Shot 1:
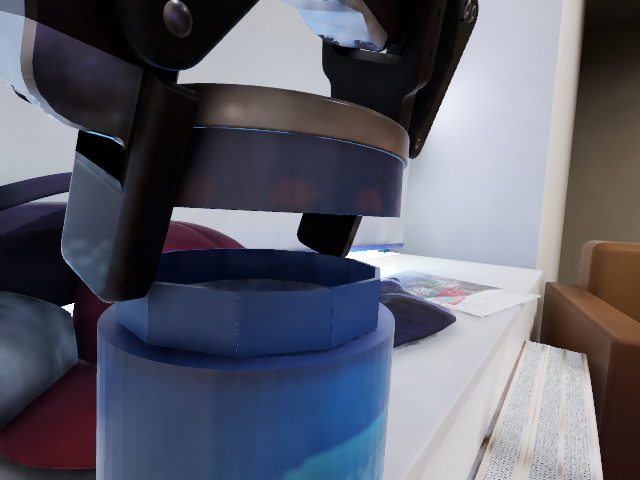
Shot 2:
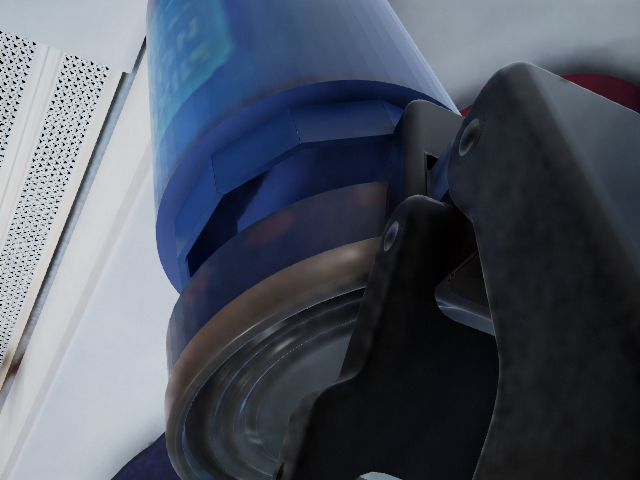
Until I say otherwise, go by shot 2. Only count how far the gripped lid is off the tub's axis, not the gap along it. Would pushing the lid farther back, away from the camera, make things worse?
Yes
